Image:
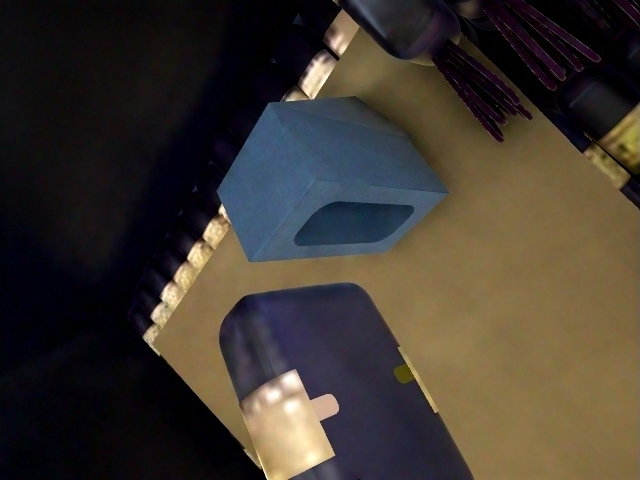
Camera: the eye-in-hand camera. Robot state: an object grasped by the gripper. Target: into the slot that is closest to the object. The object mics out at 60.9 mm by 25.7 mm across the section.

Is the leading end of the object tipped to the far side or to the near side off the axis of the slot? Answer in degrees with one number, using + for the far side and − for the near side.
1
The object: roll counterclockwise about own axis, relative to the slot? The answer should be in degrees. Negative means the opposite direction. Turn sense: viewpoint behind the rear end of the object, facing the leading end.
-1
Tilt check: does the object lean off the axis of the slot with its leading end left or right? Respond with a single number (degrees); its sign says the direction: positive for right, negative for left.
0
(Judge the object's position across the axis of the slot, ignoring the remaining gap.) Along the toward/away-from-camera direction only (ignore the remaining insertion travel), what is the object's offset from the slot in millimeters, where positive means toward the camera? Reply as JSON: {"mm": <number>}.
{"mm": 20}
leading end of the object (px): [291, 295]
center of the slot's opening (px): [358, 224]
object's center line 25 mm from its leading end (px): [321, 359]
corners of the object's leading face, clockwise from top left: [243, 289], [351, 277], [326, 300], [220, 317]
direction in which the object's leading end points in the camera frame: [-0.44, -0.79, 0.44]
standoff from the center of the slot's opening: 20 mm
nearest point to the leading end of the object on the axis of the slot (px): [383, 264]
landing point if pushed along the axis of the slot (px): [268, 250]
